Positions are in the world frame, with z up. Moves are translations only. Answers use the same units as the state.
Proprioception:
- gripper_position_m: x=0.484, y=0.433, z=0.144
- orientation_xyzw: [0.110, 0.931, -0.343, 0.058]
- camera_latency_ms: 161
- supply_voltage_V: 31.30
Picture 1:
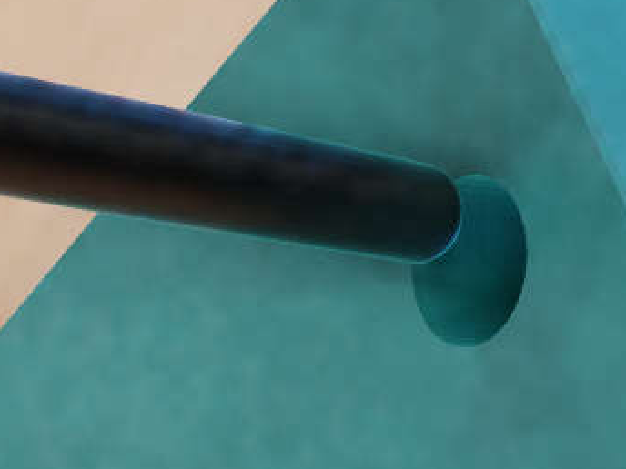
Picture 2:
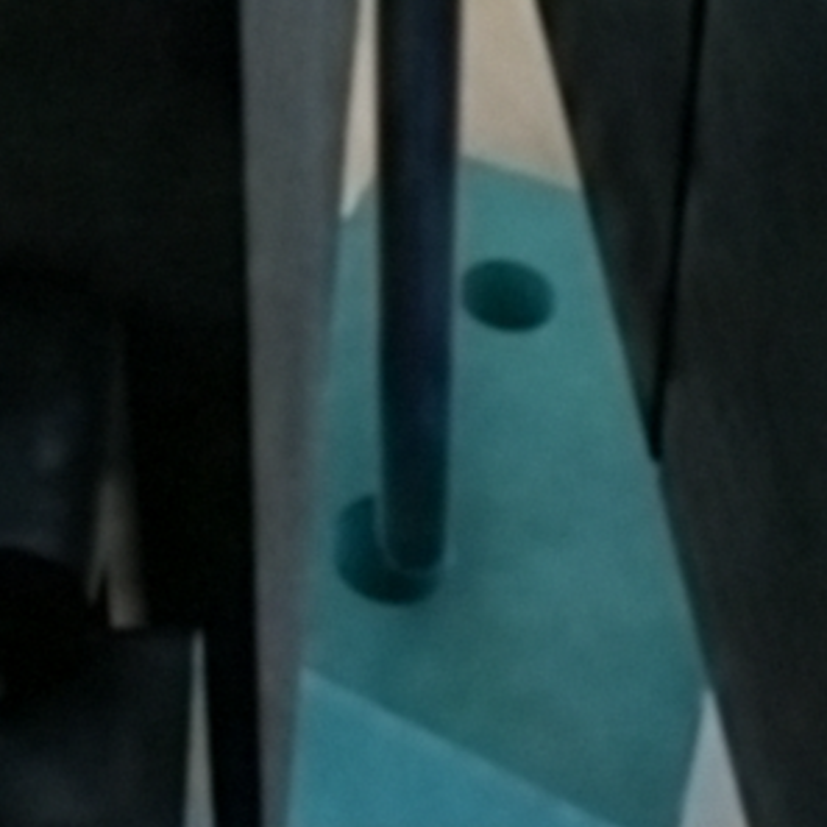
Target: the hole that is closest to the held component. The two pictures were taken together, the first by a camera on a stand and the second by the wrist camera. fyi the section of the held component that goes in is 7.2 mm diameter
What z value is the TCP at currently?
0.144 m
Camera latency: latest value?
161 ms
